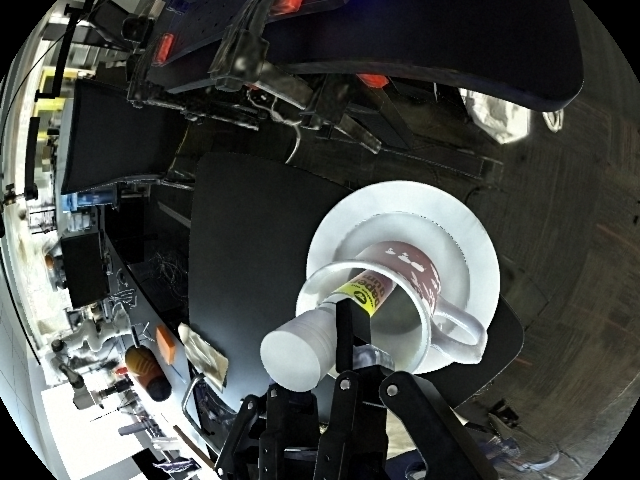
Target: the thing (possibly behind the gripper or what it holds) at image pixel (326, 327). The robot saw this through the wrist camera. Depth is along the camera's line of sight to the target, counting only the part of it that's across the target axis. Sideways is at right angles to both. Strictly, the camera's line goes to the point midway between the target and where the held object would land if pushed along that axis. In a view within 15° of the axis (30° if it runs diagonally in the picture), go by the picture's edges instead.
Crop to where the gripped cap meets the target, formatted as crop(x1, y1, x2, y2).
crop(250, 260, 390, 400)
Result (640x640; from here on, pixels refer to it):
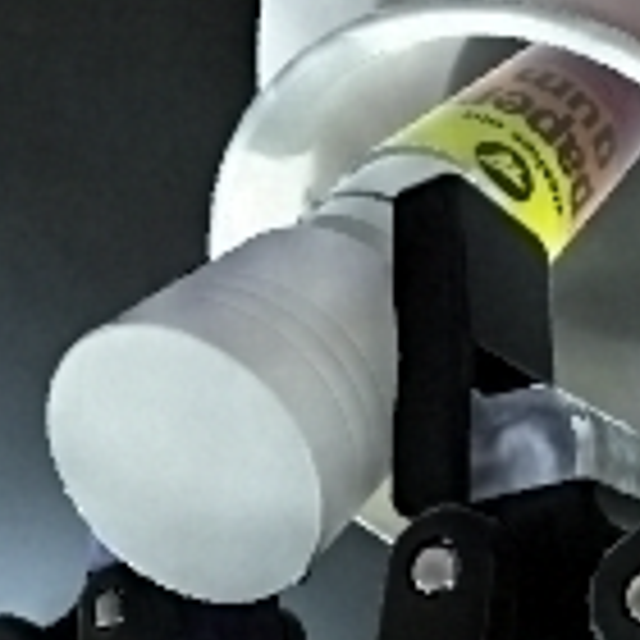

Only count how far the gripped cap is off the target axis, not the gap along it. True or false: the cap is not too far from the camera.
True

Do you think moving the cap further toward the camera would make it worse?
Yes

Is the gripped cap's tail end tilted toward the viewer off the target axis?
yes

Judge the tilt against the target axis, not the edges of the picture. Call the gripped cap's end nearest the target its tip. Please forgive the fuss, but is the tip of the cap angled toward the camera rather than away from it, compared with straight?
No

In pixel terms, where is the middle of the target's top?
x=348, y=308

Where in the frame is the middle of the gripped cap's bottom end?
x=319, y=350

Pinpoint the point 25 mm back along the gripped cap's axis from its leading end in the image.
x=201, y=448

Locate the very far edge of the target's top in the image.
x=292, y=355

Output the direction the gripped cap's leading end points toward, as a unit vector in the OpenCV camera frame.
[0.44, -0.05, 0.90]

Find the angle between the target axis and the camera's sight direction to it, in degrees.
39.9°

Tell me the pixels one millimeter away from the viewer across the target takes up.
6.2

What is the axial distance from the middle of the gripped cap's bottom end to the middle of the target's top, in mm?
12.0 mm

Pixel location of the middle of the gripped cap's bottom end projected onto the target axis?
x=296, y=350

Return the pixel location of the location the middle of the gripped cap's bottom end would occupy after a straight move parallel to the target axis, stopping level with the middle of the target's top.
x=369, y=307

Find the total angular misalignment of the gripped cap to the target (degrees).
6.3°
